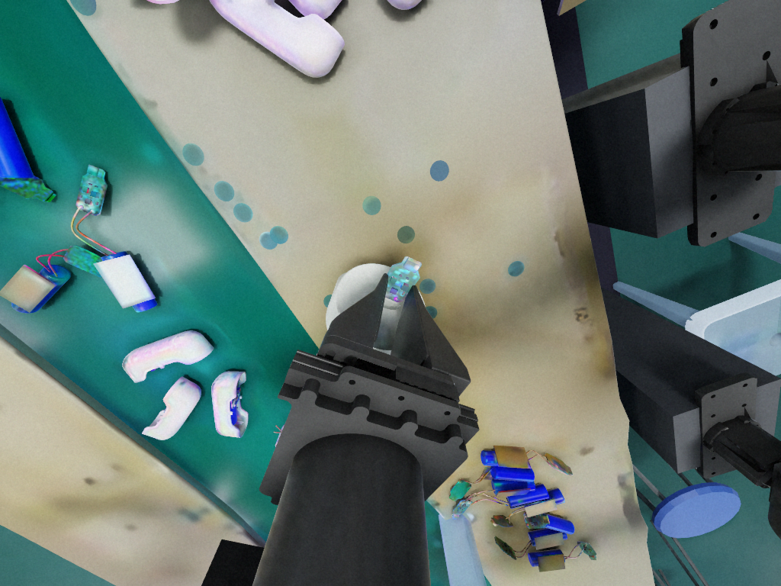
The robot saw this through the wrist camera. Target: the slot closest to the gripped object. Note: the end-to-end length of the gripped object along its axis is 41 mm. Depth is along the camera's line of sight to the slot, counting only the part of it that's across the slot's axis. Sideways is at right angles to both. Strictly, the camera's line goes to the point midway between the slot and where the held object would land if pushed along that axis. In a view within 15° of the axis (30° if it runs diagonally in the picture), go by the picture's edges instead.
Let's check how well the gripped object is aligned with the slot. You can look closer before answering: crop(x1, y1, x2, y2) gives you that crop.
crop(350, 250, 450, 350)
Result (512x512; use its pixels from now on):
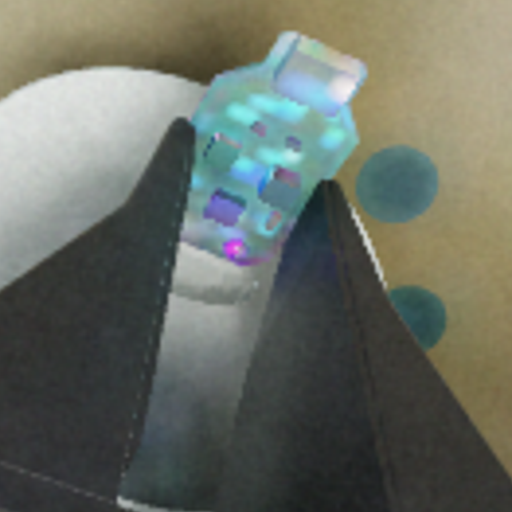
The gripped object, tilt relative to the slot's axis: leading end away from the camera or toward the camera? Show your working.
If it were straight, the gripped object would be seen about 38° from end-on
It's seen about 47° from end-on
Its tail end leans 47 - 38 = 9° away from the camera, so its leading end points toward the camera
Final answer: toward
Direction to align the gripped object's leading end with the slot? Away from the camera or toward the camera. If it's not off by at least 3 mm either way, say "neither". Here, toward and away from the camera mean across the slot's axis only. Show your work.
Leading end at [195, 247], slot at [174, 271]
Gap along the axis ≈ 7.2 mm
Pushed straight in, it lands at [176, 270]
Its miss has a component of 2.0 px away from the camera
Scale that way ≈ 5.54 px/mm
Offset = 2.0 / 5.54 = 0.4 mm
Final answer: neither
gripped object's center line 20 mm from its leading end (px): [257, 156]
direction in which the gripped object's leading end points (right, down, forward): [-0.41, 0.62, 0.67]
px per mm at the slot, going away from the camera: 5.5
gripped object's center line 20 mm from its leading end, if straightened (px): [254, 175]
